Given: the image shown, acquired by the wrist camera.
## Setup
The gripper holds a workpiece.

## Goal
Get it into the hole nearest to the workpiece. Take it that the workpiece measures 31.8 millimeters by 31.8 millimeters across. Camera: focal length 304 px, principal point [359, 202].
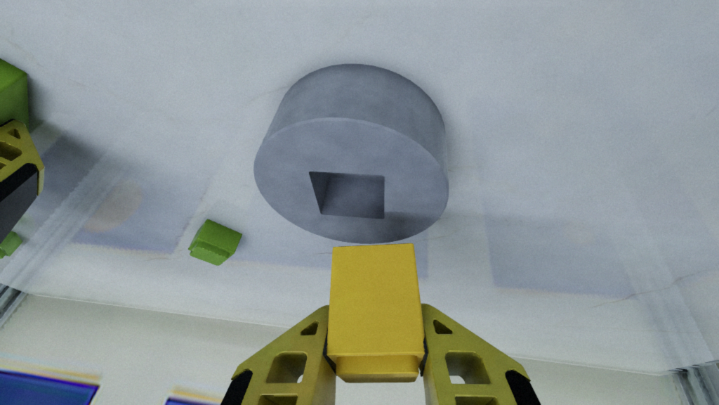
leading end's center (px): [374, 262]
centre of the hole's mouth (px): [349, 197]
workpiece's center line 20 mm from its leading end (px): [376, 309]
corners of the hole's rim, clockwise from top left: [308, 171], [384, 175], [384, 219], [320, 214]
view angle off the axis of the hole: 53°
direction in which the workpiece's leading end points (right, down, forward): [0.00, -0.81, 0.59]
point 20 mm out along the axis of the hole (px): [342, 233]
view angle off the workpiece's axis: 65°
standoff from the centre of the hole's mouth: 29.1 mm
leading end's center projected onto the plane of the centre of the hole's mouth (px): [380, 207]
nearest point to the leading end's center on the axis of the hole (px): [338, 251]

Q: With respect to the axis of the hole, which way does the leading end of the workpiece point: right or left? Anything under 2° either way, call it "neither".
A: left

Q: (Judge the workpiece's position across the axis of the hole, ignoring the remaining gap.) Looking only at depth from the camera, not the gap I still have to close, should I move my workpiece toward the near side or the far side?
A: Toward the near side.

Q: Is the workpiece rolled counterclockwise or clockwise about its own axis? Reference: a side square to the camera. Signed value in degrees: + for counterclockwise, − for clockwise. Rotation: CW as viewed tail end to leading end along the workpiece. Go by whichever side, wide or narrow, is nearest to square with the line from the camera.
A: 2

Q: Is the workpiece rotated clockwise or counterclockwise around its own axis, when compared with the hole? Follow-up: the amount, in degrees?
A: counterclockwise, 2°

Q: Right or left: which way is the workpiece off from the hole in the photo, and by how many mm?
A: Right, 15.7 mm

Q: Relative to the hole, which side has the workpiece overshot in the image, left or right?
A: Right
